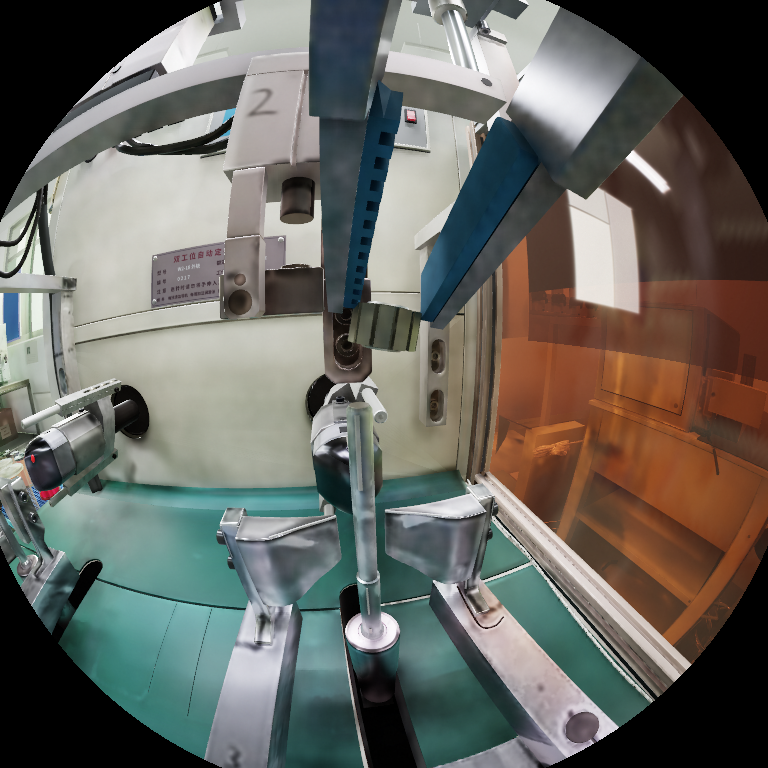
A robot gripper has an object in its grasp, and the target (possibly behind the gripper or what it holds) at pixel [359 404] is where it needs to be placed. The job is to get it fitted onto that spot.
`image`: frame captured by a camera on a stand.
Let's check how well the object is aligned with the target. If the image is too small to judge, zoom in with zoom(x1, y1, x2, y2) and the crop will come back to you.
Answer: zoom(300, 250, 490, 440)
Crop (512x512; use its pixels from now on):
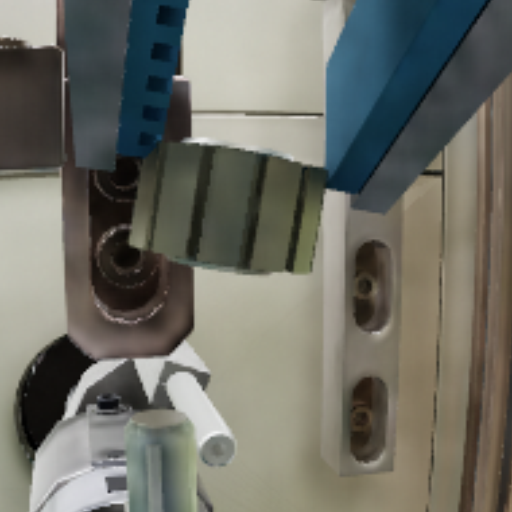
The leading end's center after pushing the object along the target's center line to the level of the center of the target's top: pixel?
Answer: [220, 426]
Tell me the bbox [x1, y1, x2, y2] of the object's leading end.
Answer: [126, 250, 309, 284]
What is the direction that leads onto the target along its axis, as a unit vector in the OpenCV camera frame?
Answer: [0.01, 0.98, 0.22]
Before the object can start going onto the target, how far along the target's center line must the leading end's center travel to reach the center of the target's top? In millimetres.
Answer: 16 mm
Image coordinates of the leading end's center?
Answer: [218, 266]
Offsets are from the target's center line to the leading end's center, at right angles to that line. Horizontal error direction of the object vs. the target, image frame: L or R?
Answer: R
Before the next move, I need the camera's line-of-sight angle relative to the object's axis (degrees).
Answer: 85°
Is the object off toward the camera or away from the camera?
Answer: toward the camera
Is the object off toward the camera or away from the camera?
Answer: toward the camera
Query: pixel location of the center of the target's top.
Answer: [159, 416]
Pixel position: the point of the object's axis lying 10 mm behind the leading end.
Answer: [235, 161]
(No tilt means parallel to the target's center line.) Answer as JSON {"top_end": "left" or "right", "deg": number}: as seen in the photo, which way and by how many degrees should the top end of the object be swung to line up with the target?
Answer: {"top_end": "left", "deg": 10}
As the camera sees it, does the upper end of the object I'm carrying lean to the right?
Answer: Yes
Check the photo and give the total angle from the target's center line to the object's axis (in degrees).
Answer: 10°
